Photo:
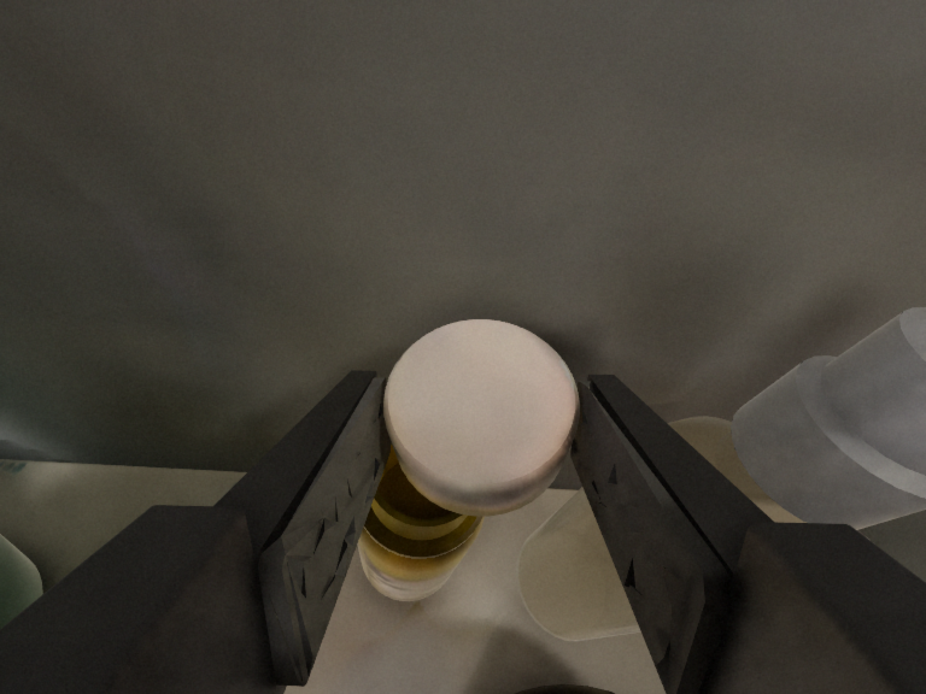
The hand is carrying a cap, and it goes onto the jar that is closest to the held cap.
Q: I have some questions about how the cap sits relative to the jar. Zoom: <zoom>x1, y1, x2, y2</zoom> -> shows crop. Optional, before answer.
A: <zoom>270, 300, 600, 630</zoom>
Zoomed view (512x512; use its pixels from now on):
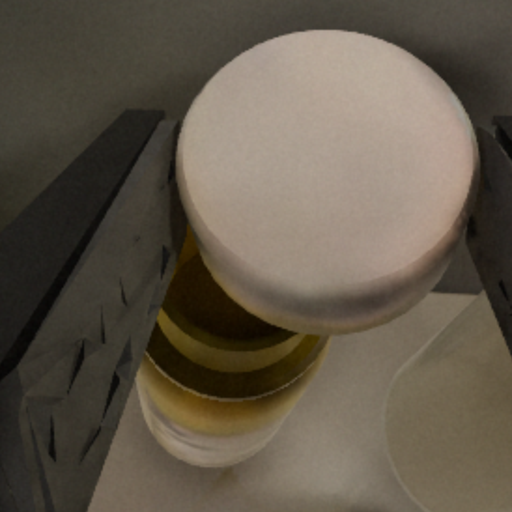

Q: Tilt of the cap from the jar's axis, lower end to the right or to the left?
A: Right

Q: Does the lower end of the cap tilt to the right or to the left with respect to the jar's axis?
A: Right

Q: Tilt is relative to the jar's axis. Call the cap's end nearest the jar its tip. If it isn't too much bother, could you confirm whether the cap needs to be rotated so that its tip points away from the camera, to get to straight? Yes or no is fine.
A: No
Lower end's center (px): x=324, y=198
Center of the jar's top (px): x=243, y=254
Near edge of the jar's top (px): x=212, y=347
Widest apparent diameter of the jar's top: 184 px
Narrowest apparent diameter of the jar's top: 177 px
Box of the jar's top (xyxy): [148, 174, 332, 350]
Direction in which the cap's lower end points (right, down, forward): [0.02, 0.59, 0.81]
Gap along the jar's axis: 18.7 mm
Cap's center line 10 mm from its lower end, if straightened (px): x=342, y=153
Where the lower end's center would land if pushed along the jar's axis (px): x=300, y=260
